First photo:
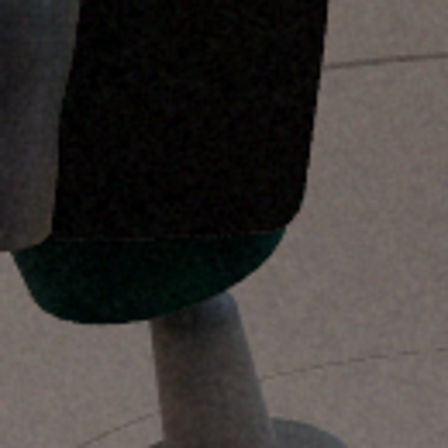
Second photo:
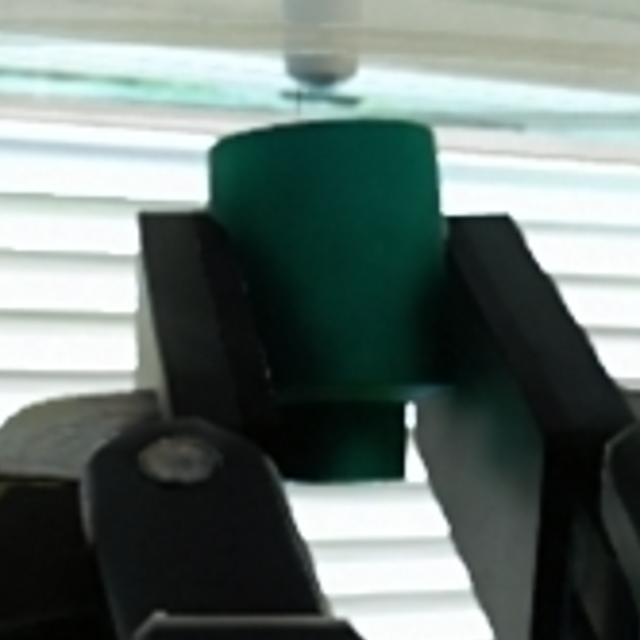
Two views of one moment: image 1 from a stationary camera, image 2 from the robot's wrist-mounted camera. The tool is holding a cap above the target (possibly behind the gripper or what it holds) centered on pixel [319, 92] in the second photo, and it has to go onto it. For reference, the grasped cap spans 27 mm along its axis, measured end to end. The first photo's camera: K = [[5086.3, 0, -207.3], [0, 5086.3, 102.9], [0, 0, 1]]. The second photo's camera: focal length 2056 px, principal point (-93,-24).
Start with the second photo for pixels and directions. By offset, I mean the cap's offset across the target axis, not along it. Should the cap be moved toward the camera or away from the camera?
away from the camera

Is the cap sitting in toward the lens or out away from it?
in

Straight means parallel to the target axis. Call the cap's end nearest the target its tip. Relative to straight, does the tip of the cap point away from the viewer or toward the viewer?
away

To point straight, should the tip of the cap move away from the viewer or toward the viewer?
toward

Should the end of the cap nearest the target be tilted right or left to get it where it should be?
right
